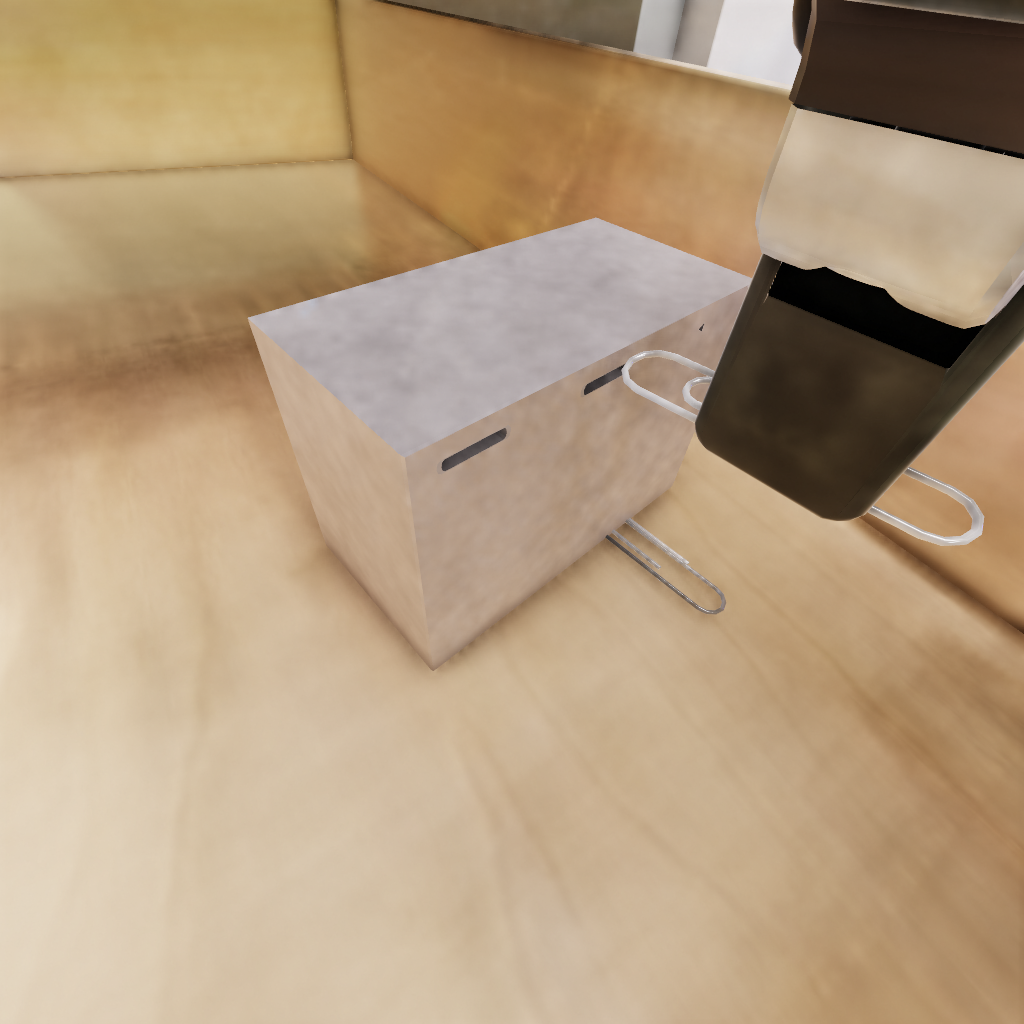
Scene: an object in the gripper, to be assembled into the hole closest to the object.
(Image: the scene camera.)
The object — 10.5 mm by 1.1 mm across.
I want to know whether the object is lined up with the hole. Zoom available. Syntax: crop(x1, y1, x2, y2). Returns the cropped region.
crop(570, 280, 760, 470)
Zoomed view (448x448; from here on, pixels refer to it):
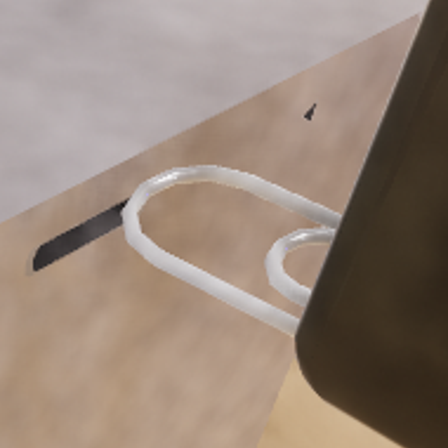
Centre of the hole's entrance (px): [88, 231]
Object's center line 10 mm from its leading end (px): [265, 248]
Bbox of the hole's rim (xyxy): [32, 194, 140, 271]
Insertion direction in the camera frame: [-0.68, -0.57, 0.47]
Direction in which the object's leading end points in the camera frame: [-0.69, -0.54, 0.49]
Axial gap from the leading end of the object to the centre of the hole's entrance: 1.8 mm
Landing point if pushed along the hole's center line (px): [117, 176]
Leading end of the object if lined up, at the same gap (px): [108, 243]

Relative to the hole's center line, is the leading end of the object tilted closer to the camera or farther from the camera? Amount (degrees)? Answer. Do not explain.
Farther, 0.8°

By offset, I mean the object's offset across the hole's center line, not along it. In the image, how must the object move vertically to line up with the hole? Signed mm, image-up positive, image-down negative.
-4.1 mm

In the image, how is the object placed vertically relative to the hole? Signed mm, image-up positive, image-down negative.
+4.1 mm

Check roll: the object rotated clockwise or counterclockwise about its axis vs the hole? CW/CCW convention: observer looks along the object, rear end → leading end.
Counterclockwise

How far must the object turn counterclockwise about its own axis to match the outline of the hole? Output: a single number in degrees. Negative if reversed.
-11.9

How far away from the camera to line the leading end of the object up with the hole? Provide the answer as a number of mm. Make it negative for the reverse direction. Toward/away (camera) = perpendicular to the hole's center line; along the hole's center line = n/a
0.3

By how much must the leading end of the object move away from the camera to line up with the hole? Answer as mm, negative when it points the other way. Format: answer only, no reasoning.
0.3

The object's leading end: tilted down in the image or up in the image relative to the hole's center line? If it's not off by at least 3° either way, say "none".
none
